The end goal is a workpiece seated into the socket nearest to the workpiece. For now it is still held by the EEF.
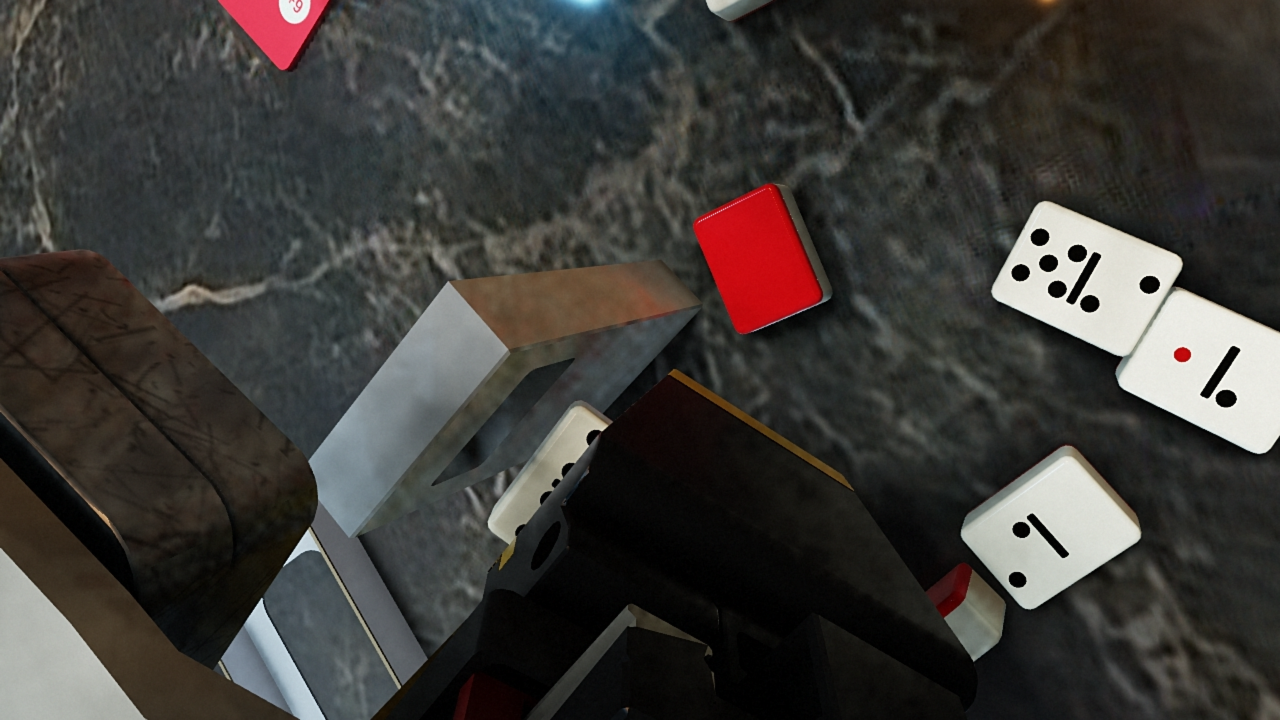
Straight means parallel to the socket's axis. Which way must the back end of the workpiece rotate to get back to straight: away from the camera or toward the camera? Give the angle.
Toward the camera, 14°
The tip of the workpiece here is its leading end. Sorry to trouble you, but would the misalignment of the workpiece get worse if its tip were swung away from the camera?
No
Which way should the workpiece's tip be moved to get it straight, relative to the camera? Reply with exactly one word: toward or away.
away
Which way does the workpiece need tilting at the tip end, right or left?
Right
